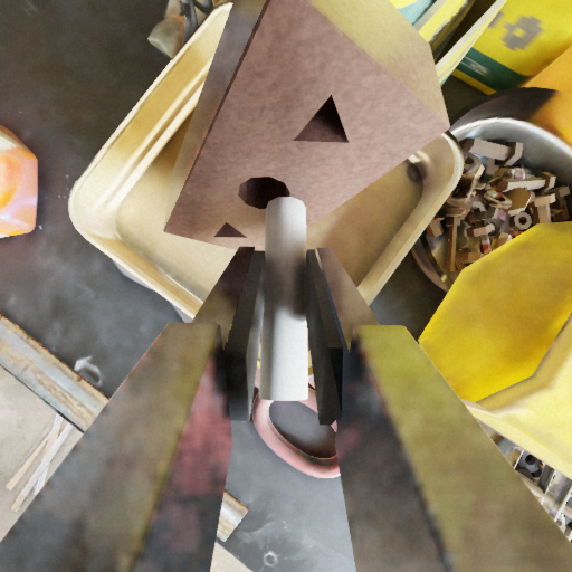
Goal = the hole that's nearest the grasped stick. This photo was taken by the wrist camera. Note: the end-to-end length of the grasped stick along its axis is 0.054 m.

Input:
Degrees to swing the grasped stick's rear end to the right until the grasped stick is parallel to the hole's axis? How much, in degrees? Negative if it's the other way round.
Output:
1

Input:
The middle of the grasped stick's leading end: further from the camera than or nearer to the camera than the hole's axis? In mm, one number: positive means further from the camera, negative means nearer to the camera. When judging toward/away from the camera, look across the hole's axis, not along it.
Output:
5.8

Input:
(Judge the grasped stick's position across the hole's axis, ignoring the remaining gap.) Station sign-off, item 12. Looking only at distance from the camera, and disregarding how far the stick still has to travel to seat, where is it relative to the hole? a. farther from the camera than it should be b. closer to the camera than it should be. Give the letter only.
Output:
a

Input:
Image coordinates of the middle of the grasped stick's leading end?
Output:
(285, 208)

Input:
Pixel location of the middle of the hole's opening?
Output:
(264, 194)

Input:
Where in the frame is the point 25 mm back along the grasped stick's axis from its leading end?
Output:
(284, 285)

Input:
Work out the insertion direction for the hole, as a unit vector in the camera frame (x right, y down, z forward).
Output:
[-0.01, -0.95, 0.31]

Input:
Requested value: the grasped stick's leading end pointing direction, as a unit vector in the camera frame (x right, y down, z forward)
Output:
[0.01, -0.96, 0.29]

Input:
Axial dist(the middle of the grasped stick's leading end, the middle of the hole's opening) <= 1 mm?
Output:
Yes

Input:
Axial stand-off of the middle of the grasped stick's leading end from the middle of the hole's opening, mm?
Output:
0.7 mm

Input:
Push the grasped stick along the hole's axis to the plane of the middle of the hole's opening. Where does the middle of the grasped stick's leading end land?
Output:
(285, 206)
